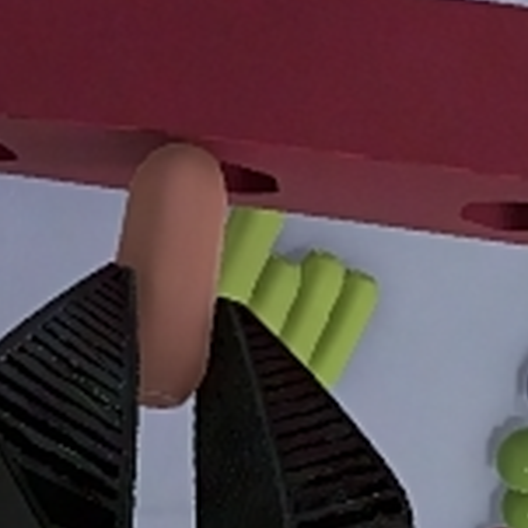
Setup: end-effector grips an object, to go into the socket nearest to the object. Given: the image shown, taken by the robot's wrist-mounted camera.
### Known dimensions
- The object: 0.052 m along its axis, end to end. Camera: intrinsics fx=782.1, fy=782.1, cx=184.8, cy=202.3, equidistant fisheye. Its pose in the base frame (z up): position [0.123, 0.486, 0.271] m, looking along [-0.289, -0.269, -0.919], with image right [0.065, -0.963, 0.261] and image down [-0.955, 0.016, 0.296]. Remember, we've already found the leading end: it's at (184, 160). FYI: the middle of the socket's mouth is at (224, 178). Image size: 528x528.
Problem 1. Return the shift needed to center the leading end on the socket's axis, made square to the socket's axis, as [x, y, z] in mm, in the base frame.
[-8.4, -12.2, -9.4]
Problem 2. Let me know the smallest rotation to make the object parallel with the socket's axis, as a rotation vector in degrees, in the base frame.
[-3, -17, 4]
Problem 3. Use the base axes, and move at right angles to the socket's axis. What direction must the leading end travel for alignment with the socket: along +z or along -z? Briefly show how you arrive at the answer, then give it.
Move right ≈ 9.3 mm, along [-0.11, -0.94, 0.33]
Move farther from the camera ≈ 14.8 mm, along [-0.50, -0.23, -0.84]
z: 9.3 × 0.33 + 14.8 × -0.84 = -9.4 mm
So: -z
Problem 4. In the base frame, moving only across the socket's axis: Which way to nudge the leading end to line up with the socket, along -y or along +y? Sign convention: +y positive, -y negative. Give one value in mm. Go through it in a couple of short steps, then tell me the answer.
Move right ≈ 9.3 mm, along [-0.11, -0.94, 0.33]
Move farther from the camera ≈ 14.8 mm, along [-0.50, -0.23, -0.84]
y: 9.3 × -0.94 + 14.8 × -0.23 = -12.1 mm
So: -12.1
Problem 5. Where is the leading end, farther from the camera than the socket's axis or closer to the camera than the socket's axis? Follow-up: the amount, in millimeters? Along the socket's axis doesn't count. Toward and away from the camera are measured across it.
Hard to tell from this view: probably between 25.0 mm closer and 11.0 mm closer. A closer look or another angle would help.
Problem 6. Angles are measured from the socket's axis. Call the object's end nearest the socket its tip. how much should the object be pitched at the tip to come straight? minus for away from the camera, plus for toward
+17°
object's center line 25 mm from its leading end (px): (167, 266)
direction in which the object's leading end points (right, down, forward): [0.13, -0.85, 0.50]
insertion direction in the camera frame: [0.19, -0.96, 0.22]
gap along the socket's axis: 1.8 mm
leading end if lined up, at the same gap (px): (223, 185)
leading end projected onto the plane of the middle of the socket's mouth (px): (186, 152)
